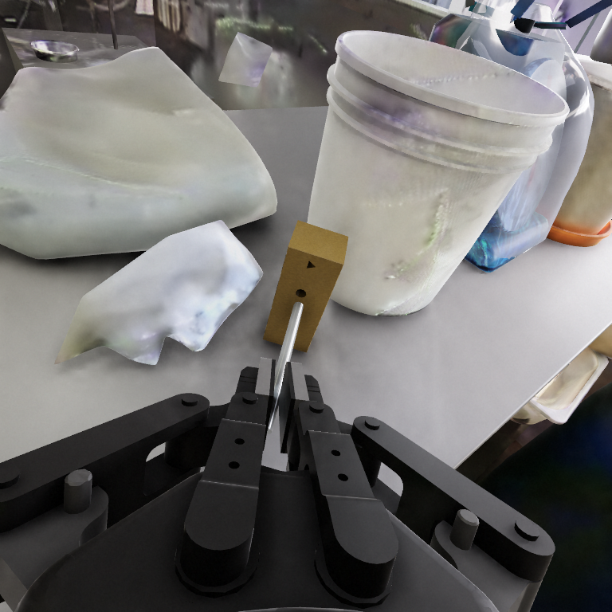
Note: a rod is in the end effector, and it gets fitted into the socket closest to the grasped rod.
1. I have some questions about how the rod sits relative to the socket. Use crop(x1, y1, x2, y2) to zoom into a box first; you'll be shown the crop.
crop(240, 270, 340, 370)
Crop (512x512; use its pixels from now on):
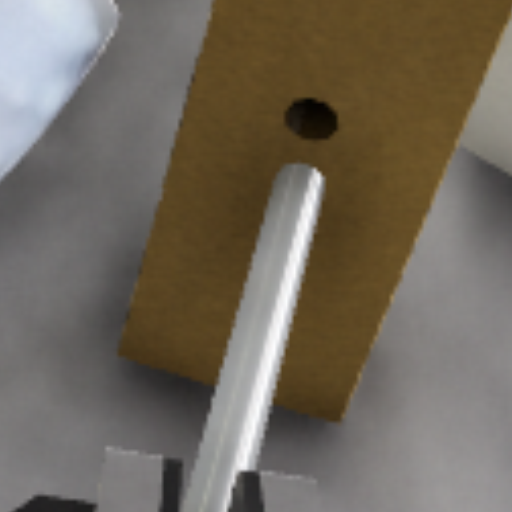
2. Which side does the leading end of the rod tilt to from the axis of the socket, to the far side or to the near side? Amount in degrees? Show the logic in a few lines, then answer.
If it were straight, the rod would be seen about 44° from end-on
It's seen about 42° from end-on
Its tail end leans 44 - 42 = 2° to the near side, so its leading end points to the far side
Answer: 2° to the far side
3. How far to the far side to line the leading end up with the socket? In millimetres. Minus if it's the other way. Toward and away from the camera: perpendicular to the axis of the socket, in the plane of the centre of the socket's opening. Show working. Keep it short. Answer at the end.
Leading end at (300, 182), socket at (311, 119)
Gap along the axis ≈ 5.7 mm
Pushed straight in, it lands at (309, 149)
Its miss has a component of 29.1 px to the far side
Scale that way ≈ 6.38 px/mm
Offset = 29.1 / 6.38 = 4.6 mm
Answer: -4.6
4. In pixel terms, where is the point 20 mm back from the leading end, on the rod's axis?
(267, 304)
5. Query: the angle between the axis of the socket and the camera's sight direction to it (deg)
42
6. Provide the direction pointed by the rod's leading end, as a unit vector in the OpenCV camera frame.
[0.16, -0.65, 0.74]
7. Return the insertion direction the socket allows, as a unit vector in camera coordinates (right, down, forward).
[0.17, -0.67, 0.72]
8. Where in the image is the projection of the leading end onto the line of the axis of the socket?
(302, 152)
